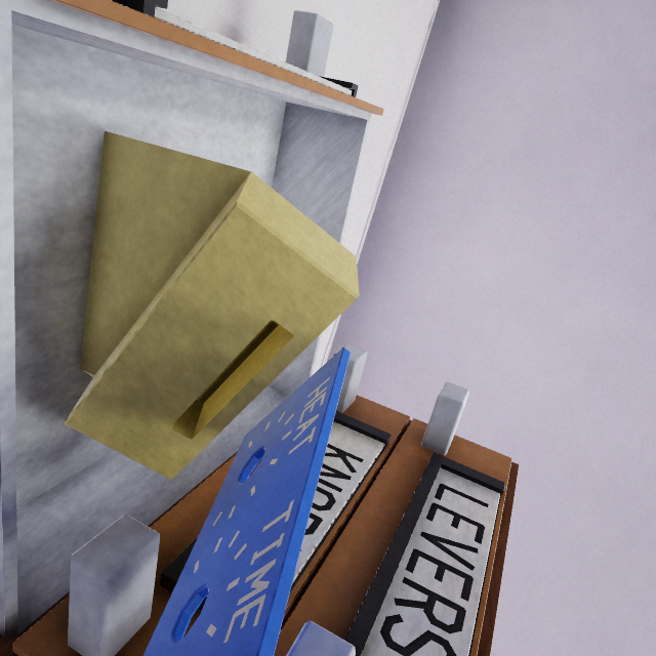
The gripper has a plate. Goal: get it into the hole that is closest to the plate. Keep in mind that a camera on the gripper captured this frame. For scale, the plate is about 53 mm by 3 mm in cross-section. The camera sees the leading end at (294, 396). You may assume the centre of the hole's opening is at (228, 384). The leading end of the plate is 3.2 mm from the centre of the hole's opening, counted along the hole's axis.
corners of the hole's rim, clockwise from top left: (271, 319), (294, 335), (191, 439), (169, 427)
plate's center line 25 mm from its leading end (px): (273, 450)
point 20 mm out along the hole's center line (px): (216, 427)
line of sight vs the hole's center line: 40°
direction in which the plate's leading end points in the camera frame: [0.17, -0.50, 0.85]
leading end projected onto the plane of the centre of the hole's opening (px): (294, 390)
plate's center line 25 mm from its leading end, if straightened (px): (288, 454)
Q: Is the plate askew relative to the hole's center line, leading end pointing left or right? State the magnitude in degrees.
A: 10° right
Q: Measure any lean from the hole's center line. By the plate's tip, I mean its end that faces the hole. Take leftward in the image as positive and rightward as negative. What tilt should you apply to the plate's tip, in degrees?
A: 10°
